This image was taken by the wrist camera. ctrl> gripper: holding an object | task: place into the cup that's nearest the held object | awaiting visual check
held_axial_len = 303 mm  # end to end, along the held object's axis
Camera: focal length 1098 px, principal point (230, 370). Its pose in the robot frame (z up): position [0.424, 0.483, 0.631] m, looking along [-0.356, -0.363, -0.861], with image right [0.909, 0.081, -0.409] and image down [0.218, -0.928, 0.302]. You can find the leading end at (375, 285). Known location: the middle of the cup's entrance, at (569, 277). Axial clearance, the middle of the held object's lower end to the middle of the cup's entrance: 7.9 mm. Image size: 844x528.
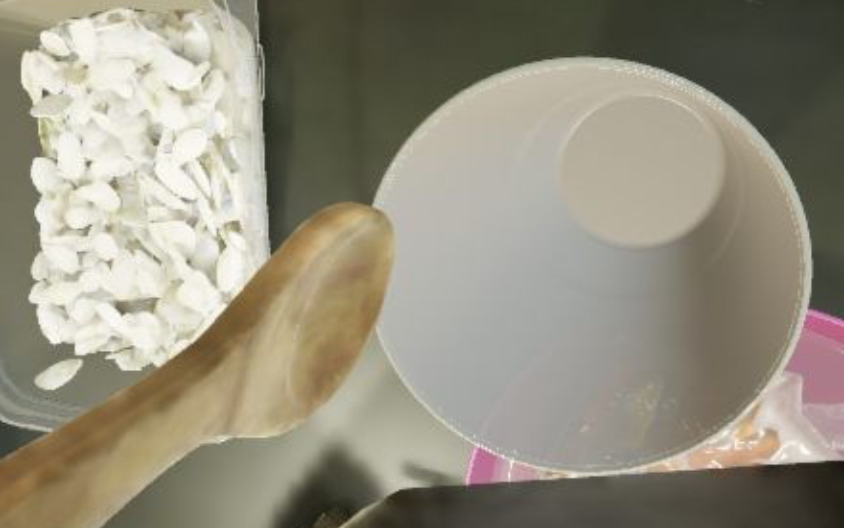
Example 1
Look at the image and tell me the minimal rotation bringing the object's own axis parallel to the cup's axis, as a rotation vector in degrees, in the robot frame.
[3, -3, 0]

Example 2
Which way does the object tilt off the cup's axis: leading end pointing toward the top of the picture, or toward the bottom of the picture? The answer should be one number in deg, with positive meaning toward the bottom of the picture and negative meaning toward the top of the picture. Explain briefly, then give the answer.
Leading end at (375, 285)
50 mm back along its center line: (317, 333)
If it were straight, that would be at (302, 343)
The difference has a component of 11.9 px toward the top of the picture
At about 4.75 px/mm, that's 11.9 / 4.75 = 2.5 mm
Its rear end leans asin(2.5 / 50) = 3° that way, so its leading end points toward the bottom of the picture
Answer: +3

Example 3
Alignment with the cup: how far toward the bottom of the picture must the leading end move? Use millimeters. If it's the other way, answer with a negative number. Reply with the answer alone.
-4.8

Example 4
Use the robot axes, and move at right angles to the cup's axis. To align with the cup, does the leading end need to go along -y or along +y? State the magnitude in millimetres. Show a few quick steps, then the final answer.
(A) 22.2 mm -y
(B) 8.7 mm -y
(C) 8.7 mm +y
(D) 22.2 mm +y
Move right ≈ 43.6 mm, along [1.00, 0.09, 0.00]
Move toward the bottom of the picture ≈ -4.8 mm, along [0.09, -1.00, 0.00]
y: 43.6 × 0.09 + -4.8 × -1.0 = 8.7 mm
Answer: C

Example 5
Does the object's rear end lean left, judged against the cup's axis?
no

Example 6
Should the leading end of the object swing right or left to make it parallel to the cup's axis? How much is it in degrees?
right, 3 degrees

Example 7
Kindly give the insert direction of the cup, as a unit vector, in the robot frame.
[0.00, 0.00, -1.00]

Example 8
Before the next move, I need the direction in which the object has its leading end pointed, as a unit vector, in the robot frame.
[-0.06, -0.06, -1.00]

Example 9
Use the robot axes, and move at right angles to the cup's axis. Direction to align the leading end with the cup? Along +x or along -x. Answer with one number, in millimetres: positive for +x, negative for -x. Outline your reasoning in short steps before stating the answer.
Move right ≈ 43.6 mm, along [1.00, 0.09, 0.00]
Move toward the bottom of the picture ≈ -4.8 mm, along [0.09, -1.00, 0.00]
x: 43.6 × 1.0 + -4.8 × 0.09 = 43.2 mm
Answer: +43.2
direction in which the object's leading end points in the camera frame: [0.35, -0.26, 0.90]
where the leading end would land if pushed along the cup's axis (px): (385, 278)
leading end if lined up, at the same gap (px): (564, 285)
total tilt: 4 degrees
